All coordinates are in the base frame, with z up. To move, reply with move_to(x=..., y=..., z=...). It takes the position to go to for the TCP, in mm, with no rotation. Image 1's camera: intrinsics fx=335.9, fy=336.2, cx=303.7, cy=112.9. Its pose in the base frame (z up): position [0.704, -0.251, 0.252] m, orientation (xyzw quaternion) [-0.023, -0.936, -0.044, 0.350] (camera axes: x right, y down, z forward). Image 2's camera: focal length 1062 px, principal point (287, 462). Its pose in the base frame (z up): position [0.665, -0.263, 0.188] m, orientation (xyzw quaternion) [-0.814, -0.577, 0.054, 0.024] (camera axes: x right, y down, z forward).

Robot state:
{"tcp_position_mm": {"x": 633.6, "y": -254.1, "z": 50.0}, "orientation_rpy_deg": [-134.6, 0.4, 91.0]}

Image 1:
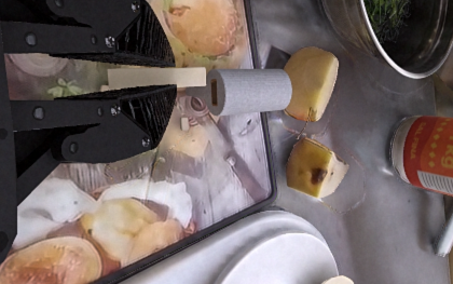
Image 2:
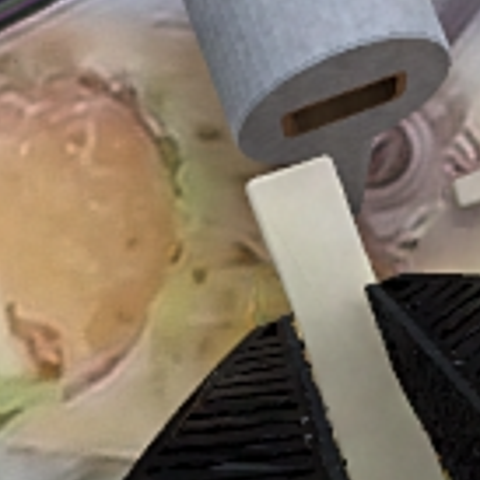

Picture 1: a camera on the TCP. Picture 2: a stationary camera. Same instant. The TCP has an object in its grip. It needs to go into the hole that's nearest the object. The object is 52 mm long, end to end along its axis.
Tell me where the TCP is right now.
{"x": 633.6, "y": -254.1, "z": 50.0}
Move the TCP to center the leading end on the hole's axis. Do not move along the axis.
move_to(x=633.5, y=-244.0, z=47.4)
